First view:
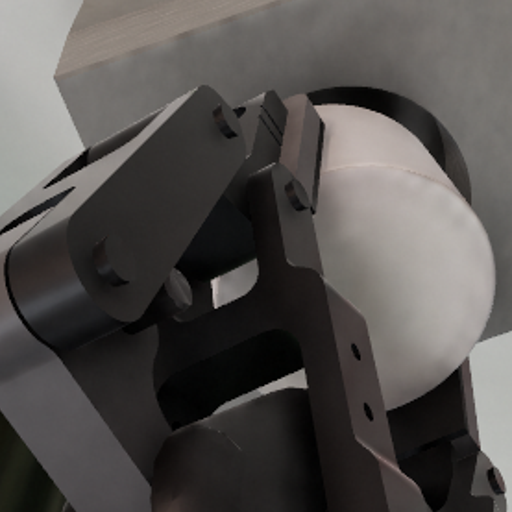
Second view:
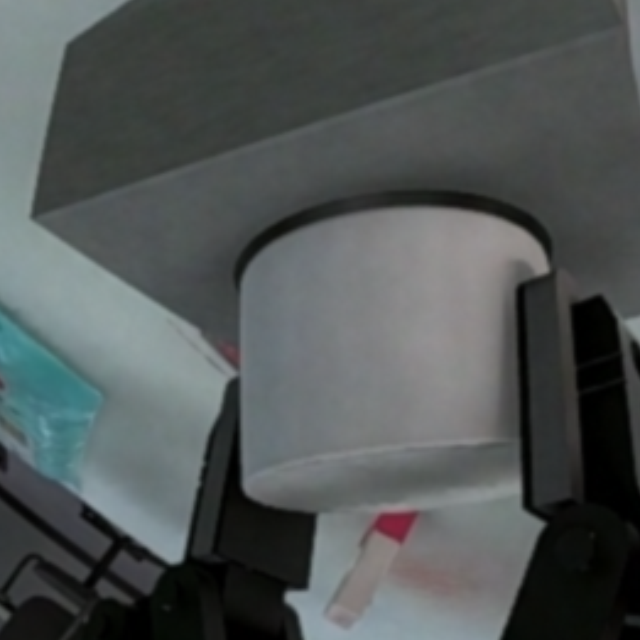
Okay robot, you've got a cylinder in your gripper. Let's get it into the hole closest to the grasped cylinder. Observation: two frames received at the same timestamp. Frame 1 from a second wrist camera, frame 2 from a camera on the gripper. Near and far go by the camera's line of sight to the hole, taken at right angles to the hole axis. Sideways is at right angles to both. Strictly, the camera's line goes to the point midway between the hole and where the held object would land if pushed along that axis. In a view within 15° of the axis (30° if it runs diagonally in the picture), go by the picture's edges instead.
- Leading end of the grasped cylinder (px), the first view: (326,220)
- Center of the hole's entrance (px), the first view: (344,213)
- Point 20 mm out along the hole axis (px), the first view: (361,250)
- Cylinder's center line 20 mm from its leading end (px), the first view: (342,259)
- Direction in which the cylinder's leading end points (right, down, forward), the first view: [-0.18, -0.40, 0.90]
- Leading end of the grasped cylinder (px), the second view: (394,281)
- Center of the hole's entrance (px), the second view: (394,276)
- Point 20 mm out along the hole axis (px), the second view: (405,378)
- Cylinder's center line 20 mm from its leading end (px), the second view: (404,388)
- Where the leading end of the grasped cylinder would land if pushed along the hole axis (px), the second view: (392,265)
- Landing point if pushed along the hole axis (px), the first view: (323,214)
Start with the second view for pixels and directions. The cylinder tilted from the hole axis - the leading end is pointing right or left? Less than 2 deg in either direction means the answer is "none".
none
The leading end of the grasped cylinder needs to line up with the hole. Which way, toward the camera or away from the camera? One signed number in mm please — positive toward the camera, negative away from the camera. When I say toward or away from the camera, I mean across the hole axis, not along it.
-5
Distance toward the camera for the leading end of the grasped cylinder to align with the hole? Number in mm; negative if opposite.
-5
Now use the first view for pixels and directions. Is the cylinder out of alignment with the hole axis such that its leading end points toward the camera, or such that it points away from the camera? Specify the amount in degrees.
Toward, 1 deg
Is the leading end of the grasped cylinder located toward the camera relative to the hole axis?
Yes
